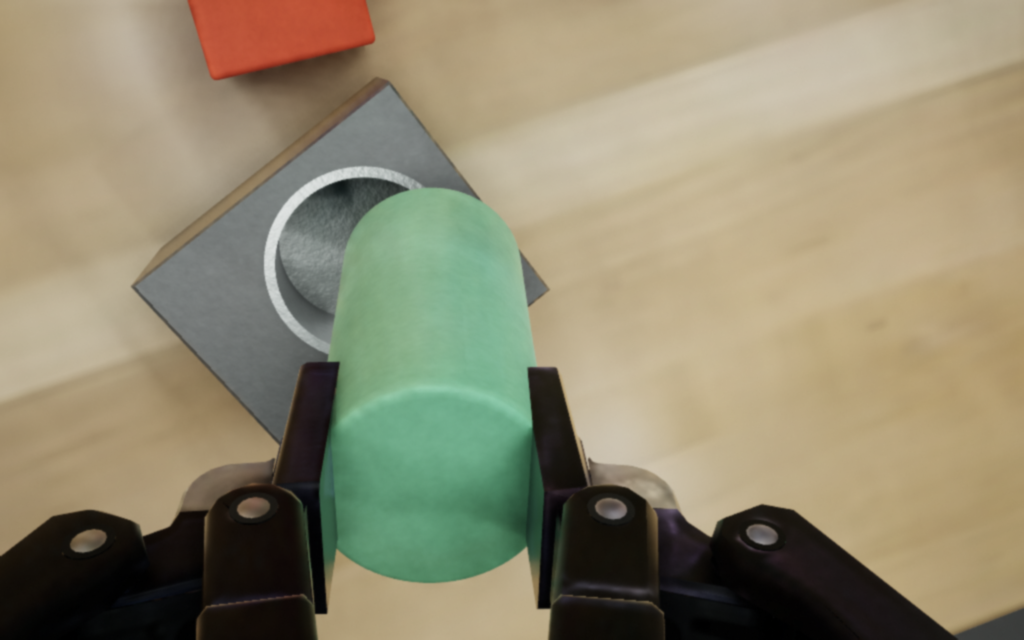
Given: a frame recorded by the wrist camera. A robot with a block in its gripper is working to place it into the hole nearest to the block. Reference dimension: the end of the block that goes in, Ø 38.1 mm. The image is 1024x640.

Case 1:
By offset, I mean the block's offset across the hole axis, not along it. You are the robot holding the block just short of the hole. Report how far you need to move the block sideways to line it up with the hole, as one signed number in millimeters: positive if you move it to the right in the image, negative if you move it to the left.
-14 mm
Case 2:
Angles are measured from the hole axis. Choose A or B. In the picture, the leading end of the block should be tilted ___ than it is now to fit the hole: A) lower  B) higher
A
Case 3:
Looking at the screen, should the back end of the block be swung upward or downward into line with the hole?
upward
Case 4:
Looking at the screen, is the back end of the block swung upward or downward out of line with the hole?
downward
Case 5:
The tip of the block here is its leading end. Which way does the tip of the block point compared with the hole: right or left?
Right
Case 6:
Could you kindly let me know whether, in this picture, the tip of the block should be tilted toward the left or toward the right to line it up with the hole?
The tip should be tilted toward the left.
